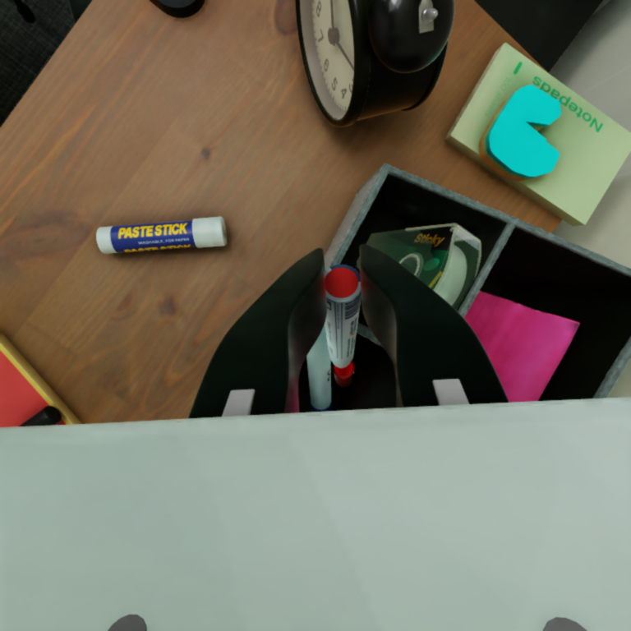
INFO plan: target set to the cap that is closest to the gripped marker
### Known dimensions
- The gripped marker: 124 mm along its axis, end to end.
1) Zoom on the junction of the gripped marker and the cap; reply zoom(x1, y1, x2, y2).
zoom(290, 300, 390, 400)
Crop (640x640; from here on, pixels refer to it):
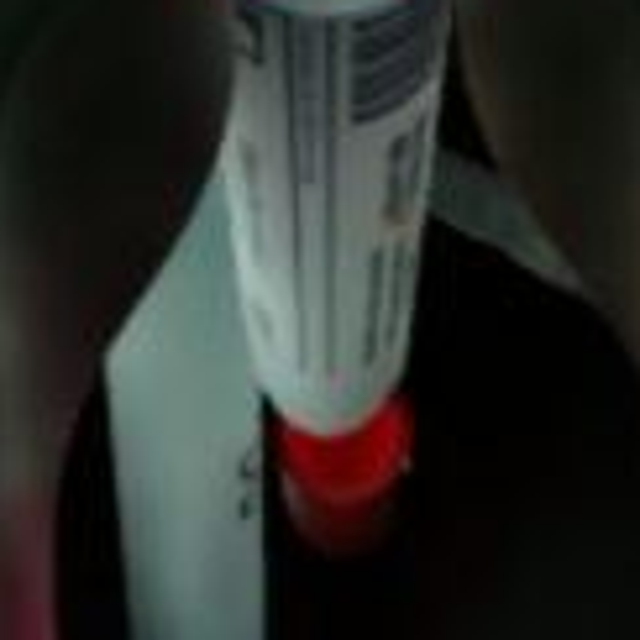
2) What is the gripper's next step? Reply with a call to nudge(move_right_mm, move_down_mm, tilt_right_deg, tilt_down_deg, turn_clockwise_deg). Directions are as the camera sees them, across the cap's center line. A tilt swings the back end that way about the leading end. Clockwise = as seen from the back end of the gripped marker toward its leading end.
nudge(1.5, 0.4, 0, 0, 0)
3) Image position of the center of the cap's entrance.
(341, 431)
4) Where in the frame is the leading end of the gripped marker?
(327, 424)
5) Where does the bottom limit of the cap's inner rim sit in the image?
(343, 487)
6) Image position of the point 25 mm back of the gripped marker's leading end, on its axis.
(327, 357)
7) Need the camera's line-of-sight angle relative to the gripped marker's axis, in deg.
15°
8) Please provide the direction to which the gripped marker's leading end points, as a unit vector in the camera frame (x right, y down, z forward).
[0.06, 0.38, 0.92]
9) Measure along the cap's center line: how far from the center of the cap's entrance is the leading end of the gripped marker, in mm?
Hard to tell when looking along the axis: probably 0 to 18 mm. A side view would settle it.
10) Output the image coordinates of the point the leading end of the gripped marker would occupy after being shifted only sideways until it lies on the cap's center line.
(341, 427)
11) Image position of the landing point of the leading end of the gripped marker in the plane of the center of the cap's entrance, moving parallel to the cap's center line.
(327, 427)
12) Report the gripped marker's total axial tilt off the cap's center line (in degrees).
1°
